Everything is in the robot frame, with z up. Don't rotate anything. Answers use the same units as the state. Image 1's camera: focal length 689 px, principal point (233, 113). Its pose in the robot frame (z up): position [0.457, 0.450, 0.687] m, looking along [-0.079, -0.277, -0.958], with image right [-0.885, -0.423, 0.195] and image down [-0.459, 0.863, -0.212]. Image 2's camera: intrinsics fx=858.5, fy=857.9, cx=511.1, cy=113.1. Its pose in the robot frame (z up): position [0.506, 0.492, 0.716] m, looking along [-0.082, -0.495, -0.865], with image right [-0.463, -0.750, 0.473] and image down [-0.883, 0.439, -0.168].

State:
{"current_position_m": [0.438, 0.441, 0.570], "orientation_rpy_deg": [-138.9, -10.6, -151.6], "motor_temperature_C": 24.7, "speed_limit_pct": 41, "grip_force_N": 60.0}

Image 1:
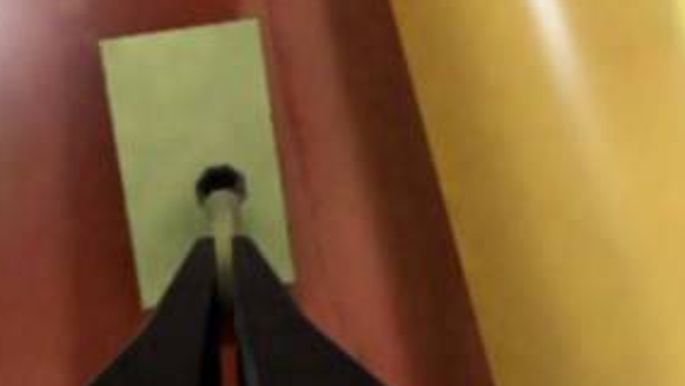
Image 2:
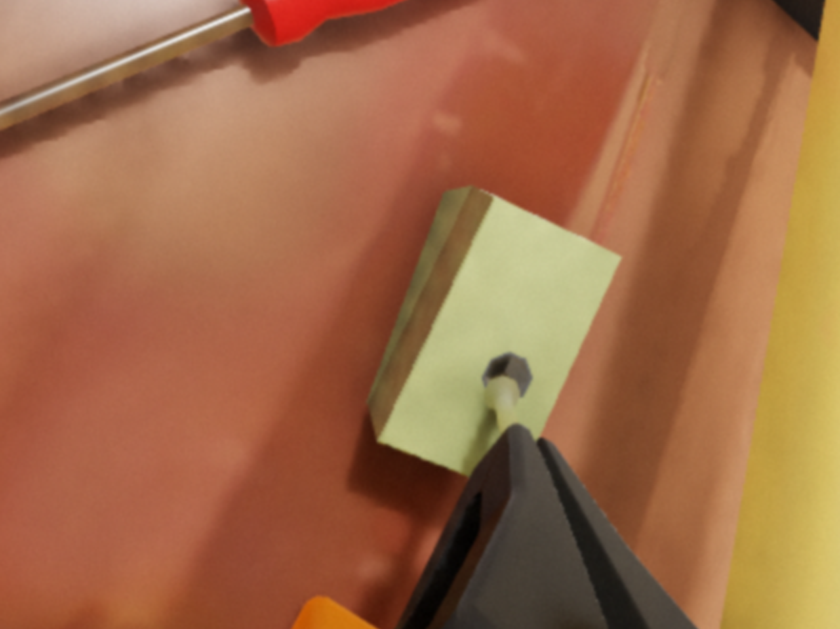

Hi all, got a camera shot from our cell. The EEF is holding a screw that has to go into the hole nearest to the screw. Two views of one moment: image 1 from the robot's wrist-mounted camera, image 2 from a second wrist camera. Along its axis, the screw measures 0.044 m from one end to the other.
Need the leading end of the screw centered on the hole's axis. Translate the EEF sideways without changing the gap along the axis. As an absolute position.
[0.440, 0.439, 0.571]
